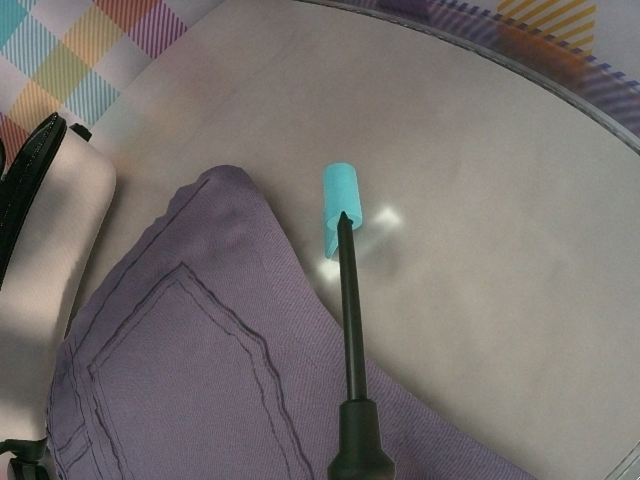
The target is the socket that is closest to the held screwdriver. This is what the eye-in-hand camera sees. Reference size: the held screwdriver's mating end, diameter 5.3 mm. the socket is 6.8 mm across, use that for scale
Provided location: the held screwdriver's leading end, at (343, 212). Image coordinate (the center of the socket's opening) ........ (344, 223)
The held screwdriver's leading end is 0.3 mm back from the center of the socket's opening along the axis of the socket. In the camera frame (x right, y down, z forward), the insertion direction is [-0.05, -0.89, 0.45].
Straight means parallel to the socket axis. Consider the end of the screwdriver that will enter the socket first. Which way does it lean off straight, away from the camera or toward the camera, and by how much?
Away from the camera, 12°
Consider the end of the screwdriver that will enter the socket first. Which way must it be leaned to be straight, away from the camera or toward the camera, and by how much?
Toward the camera, 12°
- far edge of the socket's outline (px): (345, 227)
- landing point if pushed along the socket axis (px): (343, 211)
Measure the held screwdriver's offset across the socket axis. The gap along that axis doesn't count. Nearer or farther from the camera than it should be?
nearer
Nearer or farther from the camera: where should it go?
farther
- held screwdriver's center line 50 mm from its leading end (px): (354, 346)
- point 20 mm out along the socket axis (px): (349, 271)
